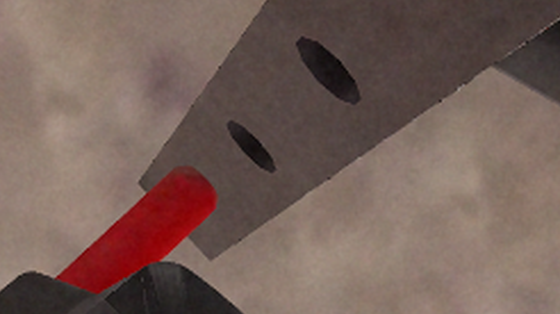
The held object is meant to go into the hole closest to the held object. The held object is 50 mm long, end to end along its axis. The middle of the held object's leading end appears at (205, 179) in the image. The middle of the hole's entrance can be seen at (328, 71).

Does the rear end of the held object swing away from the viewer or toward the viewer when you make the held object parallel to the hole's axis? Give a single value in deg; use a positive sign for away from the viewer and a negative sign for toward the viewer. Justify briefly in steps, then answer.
Leading end at (205, 179)
10 mm back along its center line: (135, 244)
If it were straight, that would be at (135, 244)
The difference has a component of 0.2 px toward the viewer
At about 1.67 px/mm, that's 0.2 / 1.67 = 0.1 mm
Its rear end leans asin(0.1 / 10) = 1° that way, so its leading end points away from the viewer
Answer: +1
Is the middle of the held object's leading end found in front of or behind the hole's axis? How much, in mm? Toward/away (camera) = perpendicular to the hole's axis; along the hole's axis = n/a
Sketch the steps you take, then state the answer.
Leading end at (205, 179), hole at (328, 71)
Gap along the axis ≈ 16.7 mm
Pushed straight in, it lands at (320, 72)
Its miss has a component of 6.9 px away from the viewer
Scale that way ≈ 3.24 px/mm
Offset = 6.9 / 3.24 = 2.1 mm
Answer: behind, 2.1 mm
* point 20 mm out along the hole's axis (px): (188, 200)
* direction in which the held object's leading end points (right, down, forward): [0.73, -0.67, 0.15]
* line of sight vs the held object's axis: 76°
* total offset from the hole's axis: 2.1 mm
